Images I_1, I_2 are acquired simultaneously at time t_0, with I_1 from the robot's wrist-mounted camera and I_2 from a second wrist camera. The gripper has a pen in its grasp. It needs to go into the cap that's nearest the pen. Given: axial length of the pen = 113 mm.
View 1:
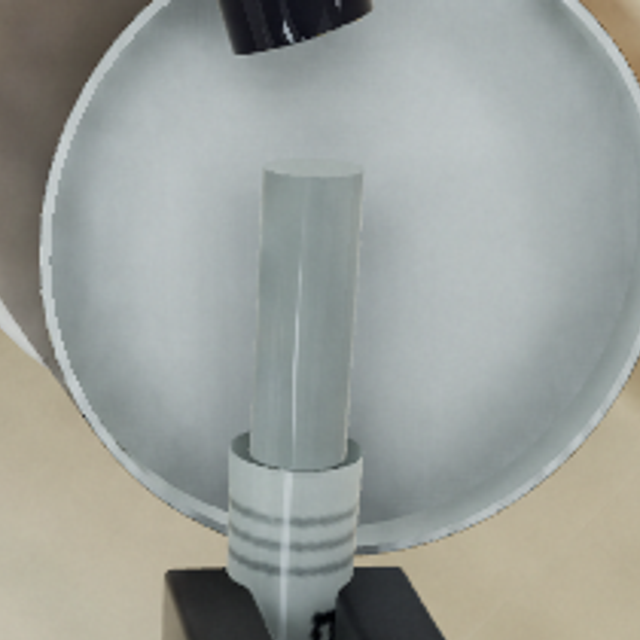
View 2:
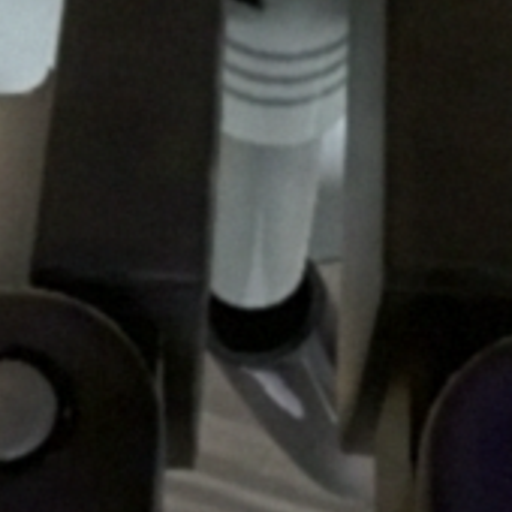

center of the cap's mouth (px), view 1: (303, 33)
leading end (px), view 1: (313, 167)
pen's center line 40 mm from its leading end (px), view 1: (289, 579)
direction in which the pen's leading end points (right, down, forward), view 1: [0.00, -0.94, -0.34]
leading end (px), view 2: (251, 260)
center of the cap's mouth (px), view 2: (257, 301)
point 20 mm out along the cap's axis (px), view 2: (192, 198)
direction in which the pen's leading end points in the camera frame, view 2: [-0.07, 0.59, 0.80]
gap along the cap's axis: 11.2 mm
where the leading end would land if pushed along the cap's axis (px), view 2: (284, 315)
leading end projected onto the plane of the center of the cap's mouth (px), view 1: (278, 44)
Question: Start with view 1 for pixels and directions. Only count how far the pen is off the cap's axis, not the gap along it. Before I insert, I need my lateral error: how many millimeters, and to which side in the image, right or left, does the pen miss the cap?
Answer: 2.4 mm, left
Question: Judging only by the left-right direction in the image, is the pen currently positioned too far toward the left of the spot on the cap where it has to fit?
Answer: Yes
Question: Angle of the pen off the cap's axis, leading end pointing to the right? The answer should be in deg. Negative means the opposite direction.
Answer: +18.9
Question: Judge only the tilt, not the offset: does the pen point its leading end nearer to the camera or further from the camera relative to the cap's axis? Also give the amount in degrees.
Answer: nearer, 0.6 degrees
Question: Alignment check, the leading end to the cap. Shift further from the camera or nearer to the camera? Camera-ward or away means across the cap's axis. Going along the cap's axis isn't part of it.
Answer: further
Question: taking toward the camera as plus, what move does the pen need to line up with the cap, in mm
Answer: -2.1 mm
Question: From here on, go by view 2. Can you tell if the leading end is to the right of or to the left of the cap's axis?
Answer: right
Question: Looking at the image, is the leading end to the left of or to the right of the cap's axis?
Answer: right
